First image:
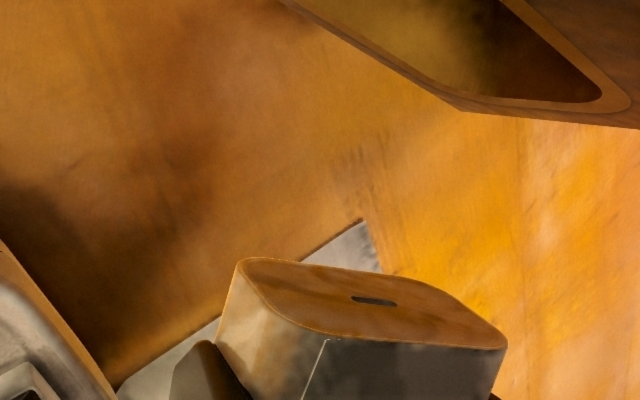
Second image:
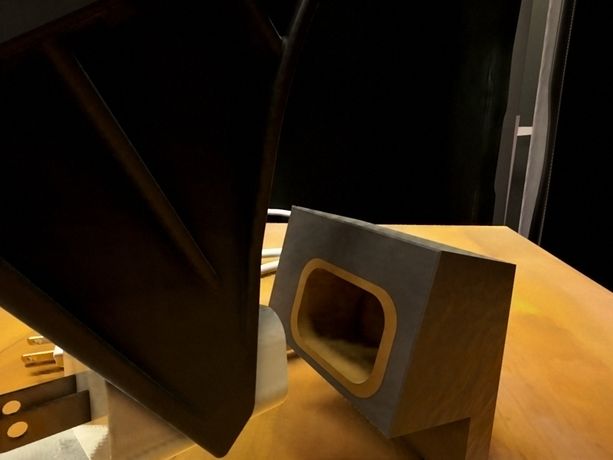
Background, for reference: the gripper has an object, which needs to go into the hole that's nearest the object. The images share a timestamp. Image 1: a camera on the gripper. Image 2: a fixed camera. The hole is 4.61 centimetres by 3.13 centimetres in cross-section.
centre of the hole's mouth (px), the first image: x=454, y=45
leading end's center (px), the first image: x=374, y=301
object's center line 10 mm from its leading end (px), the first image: x=355, y=358
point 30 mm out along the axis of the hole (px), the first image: x=393, y=243
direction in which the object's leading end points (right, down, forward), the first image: [0.29, -0.94, -0.20]
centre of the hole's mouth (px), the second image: x=334, y=320
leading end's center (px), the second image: x=242, y=344
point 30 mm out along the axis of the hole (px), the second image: x=264, y=319
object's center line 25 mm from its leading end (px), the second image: x=158, y=371
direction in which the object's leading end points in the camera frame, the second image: [0.73, -0.06, 0.68]
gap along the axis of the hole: 39.3 mm
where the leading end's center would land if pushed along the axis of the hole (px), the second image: x=341, y=341
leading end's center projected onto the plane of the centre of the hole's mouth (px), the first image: x=448, y=60
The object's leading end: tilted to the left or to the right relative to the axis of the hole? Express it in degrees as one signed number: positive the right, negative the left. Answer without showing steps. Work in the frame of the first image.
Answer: 1
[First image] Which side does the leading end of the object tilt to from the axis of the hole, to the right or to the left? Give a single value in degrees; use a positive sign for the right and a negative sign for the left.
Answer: 1
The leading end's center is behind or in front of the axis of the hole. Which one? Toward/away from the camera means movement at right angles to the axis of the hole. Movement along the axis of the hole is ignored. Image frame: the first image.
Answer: behind
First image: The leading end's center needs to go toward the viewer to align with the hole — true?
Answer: yes
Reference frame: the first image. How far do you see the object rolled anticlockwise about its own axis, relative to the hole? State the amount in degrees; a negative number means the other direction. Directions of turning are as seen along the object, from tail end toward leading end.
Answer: 14
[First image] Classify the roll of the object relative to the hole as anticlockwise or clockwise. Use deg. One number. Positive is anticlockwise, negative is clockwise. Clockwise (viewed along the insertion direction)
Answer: 14
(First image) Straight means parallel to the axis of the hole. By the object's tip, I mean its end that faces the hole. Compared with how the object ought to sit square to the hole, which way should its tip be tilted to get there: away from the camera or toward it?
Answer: Away from the camera
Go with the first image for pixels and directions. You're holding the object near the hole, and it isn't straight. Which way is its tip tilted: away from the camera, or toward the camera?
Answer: toward
